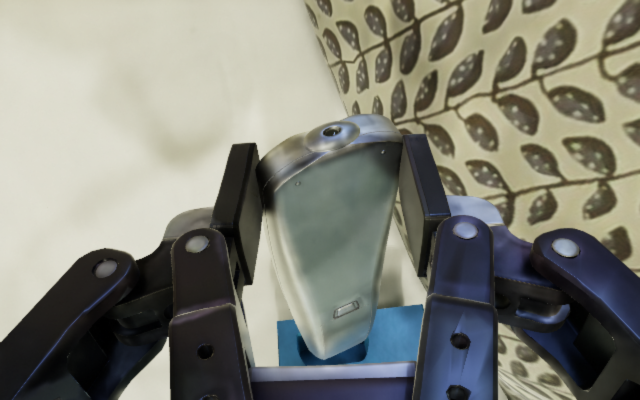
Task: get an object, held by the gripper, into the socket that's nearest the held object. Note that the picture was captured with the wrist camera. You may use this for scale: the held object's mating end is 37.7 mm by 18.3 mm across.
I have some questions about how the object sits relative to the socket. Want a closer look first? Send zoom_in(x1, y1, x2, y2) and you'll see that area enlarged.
zoom_in(220, 100, 520, 400)
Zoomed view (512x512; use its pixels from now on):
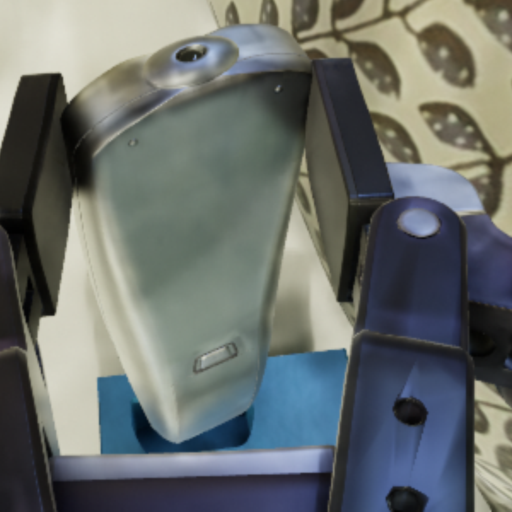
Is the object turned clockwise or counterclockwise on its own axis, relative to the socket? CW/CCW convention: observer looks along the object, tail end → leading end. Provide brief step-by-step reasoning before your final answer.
Across its leading end, its midline runs from (182, 425) to (222, 407)
Matched to the socket, that would run from (180, 419) to (224, 413)
So it's rolled about 17° counterclockwise
Answer: Counterclockwise
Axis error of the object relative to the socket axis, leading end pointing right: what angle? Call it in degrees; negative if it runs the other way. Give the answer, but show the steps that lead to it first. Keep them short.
Leading end at (202, 416)
50 mm back along its center line: (201, 357)
If it were straight, that would be at (201, 341)
The difference has a component of 0.7 px left
At about 3.53 px/mm, that's 0.7 / 3.53 = 0.2 mm
Its tail end leans asin(0.2 / 50) = 0° that way
Answer: 0
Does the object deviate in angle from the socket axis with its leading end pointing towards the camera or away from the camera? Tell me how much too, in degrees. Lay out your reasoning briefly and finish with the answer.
Leading end at (202, 416)
50 mm back along its center line: (201, 357)
If it were straight, that would be at (201, 341)
The difference has a component of 15.4 px towards the camera
At about 3.17 px/mm, that's 15.4 / 3.17 = 4.9 mm
Its tail end leans asin(4.9 / 50) = 6° that way, so its leading end points away from the camera
Answer: Away, 6°
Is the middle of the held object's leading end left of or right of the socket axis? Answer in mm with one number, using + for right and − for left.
3.1
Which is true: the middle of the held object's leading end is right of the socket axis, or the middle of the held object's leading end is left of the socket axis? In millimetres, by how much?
Right, 3.1 mm
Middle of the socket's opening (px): (193, 419)
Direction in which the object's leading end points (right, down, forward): [0.04, 0.59, 0.81]
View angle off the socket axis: 24°
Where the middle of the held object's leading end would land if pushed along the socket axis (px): (202, 420)
